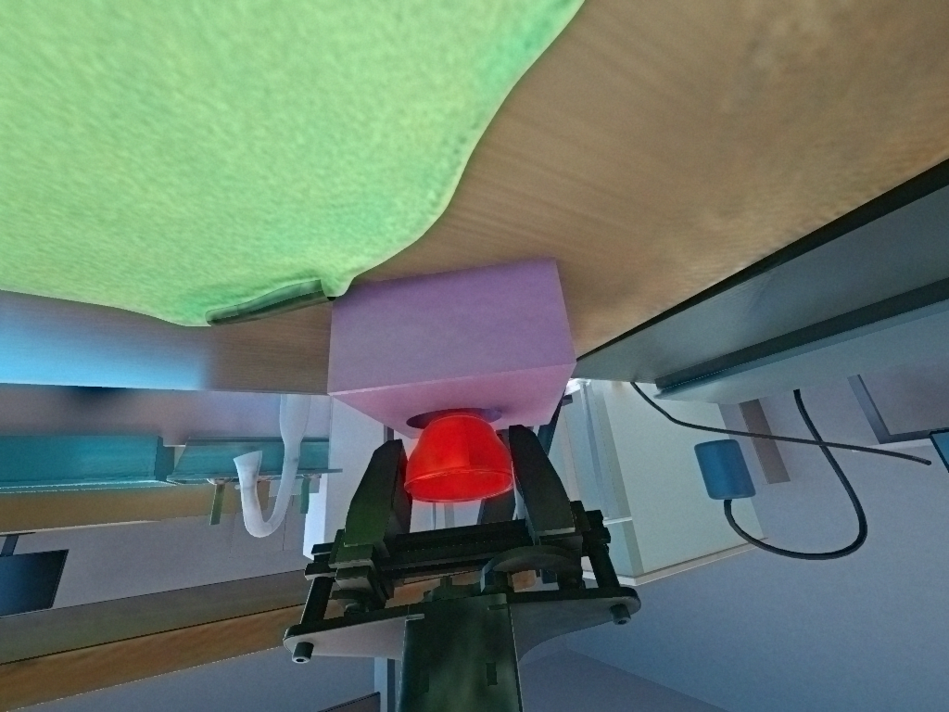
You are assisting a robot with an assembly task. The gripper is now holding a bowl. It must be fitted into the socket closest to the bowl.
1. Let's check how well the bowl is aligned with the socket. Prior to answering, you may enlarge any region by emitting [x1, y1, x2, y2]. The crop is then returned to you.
[350, 360, 550, 560]
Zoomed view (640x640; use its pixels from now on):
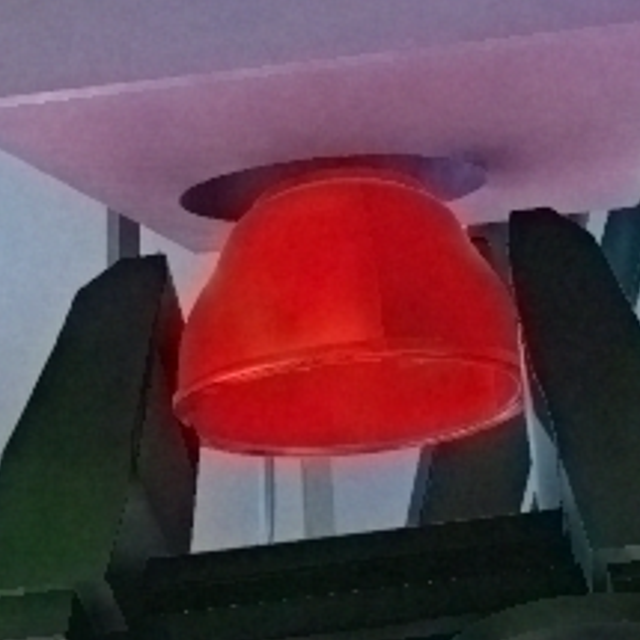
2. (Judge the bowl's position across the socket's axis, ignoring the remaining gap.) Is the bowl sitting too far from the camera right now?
No
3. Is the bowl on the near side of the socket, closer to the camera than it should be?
Yes
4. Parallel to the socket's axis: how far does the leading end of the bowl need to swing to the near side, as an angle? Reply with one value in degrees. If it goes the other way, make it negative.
13
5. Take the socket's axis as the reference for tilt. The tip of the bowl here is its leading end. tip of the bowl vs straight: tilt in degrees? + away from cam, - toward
+13°
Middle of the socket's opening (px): [335, 192]
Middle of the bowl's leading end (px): [341, 206]
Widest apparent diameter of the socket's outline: 311 px
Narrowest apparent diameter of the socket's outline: 65 px
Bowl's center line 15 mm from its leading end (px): [348, 309]
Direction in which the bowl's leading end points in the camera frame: [-0.09, -0.82, 0.57]
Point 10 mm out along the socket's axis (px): [340, 262]
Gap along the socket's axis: 3 mm
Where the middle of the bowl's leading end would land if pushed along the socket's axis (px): [339, 187]
